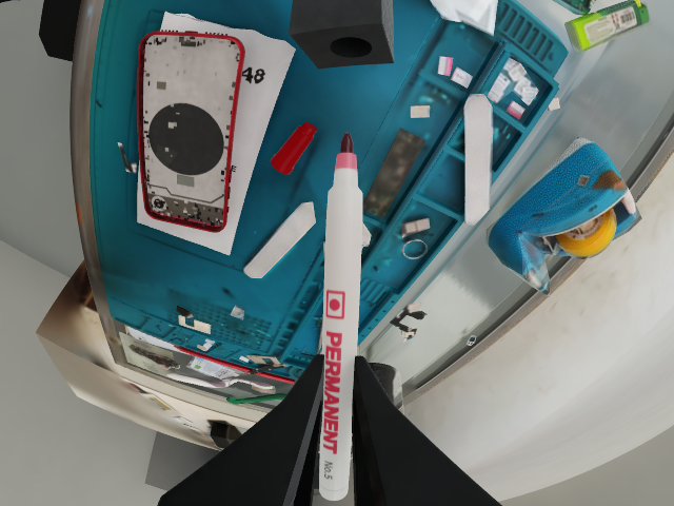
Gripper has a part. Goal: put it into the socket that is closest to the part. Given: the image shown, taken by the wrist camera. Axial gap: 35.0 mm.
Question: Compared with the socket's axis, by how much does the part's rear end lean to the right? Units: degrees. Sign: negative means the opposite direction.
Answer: 0.4
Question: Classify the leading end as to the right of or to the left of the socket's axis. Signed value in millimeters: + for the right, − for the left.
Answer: -0.2
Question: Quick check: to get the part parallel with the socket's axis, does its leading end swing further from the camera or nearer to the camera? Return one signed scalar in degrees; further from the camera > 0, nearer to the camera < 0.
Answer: -4.7
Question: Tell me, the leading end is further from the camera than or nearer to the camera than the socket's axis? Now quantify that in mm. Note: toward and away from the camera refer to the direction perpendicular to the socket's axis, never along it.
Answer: Nearer, 0.2 mm
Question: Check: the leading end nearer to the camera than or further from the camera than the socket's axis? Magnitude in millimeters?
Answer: Nearer, 0.2 mm
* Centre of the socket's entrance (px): (350, 47)
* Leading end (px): (347, 132)
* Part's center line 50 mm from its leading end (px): (342, 276)
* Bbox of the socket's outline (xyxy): [329, 37, 372, 57]
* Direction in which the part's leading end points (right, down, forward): [0.04, -1.00, -0.02]
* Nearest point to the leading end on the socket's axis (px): (347, 132)
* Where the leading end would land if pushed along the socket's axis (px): (350, 47)
